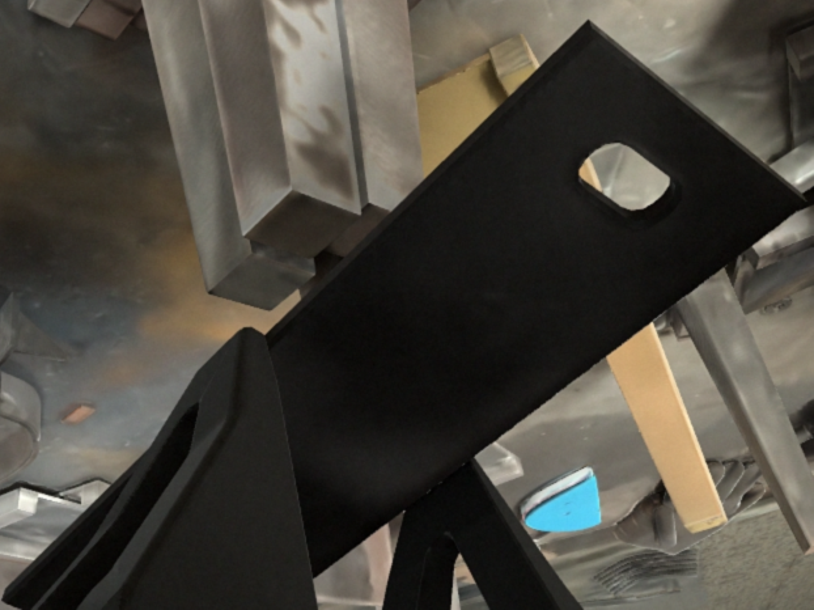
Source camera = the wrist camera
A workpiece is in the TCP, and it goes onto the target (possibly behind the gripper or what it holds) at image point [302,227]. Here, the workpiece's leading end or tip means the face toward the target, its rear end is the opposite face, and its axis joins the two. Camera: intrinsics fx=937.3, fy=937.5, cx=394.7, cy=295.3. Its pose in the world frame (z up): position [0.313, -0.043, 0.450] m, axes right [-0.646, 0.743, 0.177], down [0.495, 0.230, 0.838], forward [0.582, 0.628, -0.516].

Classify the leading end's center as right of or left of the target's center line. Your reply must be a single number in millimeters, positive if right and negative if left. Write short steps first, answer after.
Leading end at [334, 421], target at [302, 227]
Gap along the axis ≈ 38.7 mm
Pushed straight on, it lands at [305, 236]
Its miss has a component of 1.3 px right
Scale that way ≈ 5.31 px/mm
Offset = 1.3 / 5.31 = 0.2 mm
So: +0.2

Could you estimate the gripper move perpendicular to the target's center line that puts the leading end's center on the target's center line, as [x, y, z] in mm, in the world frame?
[-2.2, -2.2, 0.0]

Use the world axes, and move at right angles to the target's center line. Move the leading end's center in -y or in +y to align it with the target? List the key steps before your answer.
Move right ≈ -0.2 mm, along [-0.66, 0.75, 0.00]
Move away from the camera ≈ -3.1 mm, along [0.75, 0.66, 0.00]
y: -0.2 × 0.75 + -3.1 × 0.66 = -2.2 mm
So: -y

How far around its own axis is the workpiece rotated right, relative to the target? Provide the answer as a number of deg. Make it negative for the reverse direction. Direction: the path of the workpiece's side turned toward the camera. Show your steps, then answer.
Across its leading end, its midline runs from [227, 361] to [429, 474]
Matched to the target, that would run from [225, 363] to [431, 473]
So it's rolled about 1° right
So: +1

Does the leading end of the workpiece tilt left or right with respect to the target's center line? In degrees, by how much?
Right, 8°

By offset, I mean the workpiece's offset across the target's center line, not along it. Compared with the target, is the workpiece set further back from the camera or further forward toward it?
Further back

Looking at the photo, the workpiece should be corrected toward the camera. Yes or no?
Yes

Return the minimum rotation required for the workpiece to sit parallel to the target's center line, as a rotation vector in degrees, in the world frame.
[-19, 9, 0]

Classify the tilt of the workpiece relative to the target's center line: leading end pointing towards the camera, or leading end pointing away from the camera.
Away

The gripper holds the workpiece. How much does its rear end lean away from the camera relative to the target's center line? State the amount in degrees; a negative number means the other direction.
-20

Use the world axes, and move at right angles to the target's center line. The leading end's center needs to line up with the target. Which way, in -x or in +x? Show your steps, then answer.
Move right ≈ -0.2 mm, along [-0.66, 0.75, 0.00]
Move away from the camera ≈ -3.1 mm, along [0.75, 0.66, 0.00]
x: -0.2 × -0.66 + -3.1 × 0.75 = -2.2 mm
So: -x
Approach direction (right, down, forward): [-0.18, -0.84, 0.52]
